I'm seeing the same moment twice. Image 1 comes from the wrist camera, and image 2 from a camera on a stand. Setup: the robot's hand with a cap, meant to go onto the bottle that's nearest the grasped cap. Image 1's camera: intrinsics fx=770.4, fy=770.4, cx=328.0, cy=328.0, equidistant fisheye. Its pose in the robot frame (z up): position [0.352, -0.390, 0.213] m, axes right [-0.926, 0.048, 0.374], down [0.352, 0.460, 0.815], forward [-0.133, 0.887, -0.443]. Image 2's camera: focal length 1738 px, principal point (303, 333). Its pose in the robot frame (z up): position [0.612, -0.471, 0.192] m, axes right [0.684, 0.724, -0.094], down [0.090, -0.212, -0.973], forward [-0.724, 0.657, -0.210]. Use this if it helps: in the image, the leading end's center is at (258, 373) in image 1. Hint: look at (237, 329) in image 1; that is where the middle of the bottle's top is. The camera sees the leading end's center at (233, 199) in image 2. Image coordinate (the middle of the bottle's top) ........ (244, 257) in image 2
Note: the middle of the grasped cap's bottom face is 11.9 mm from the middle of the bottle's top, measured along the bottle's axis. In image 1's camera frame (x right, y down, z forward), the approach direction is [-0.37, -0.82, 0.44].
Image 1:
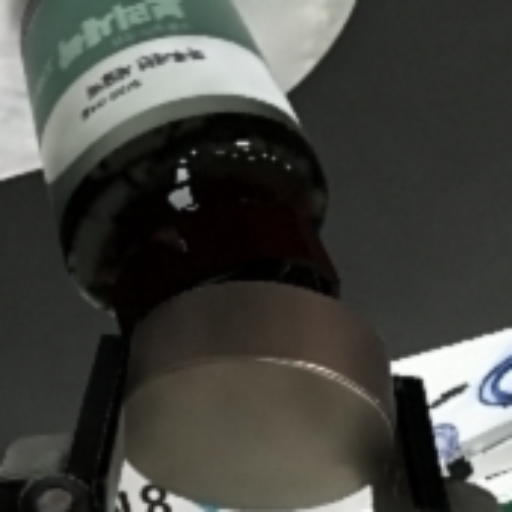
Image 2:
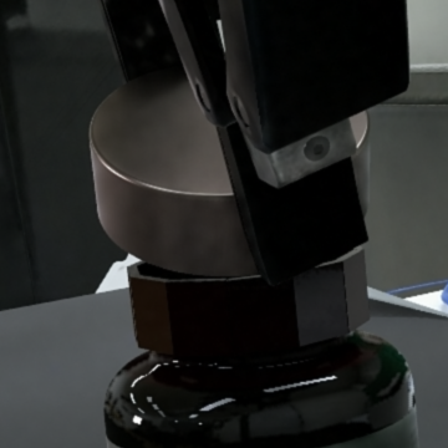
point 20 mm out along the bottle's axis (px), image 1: (269, 410)
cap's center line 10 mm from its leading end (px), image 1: (255, 414)
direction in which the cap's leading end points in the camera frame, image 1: [-0.01, -0.75, 0.66]
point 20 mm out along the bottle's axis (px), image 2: (234, 158)
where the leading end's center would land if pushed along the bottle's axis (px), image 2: (239, 257)
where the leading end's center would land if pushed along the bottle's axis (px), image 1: (239, 326)
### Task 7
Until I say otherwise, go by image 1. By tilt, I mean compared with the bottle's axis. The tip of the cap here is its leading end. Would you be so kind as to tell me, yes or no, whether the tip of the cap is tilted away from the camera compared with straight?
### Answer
Yes
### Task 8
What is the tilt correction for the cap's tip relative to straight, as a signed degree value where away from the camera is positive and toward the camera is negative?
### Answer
-15°
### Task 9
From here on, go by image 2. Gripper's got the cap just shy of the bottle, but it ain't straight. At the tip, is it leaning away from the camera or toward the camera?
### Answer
Away
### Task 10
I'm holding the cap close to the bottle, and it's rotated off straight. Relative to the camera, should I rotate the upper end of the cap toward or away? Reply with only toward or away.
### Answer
away
